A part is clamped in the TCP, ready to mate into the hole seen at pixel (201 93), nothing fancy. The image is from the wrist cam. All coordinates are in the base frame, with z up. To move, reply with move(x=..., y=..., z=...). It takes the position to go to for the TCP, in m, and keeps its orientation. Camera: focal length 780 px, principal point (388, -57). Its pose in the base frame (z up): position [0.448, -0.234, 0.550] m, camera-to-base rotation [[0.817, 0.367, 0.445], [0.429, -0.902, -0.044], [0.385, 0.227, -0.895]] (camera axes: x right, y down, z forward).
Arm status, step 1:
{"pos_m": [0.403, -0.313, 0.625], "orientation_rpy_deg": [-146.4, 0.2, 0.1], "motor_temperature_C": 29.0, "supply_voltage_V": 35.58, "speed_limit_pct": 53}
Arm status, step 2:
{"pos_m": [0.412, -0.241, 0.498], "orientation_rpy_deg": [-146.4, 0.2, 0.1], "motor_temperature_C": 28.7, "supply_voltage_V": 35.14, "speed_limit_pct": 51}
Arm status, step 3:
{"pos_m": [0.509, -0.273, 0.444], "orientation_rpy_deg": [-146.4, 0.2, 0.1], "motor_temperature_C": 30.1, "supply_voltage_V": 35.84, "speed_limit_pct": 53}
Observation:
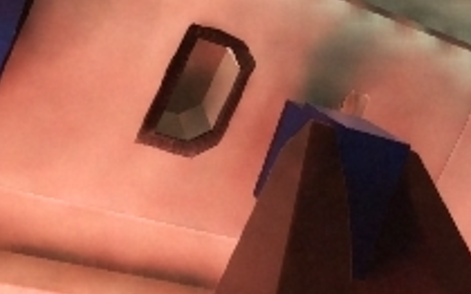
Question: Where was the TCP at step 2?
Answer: [0.412, -0.241, 0.498]
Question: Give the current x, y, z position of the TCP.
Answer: [0.509, -0.273, 0.444]
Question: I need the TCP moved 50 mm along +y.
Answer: move(x=0.509, y=-0.223, z=0.444)
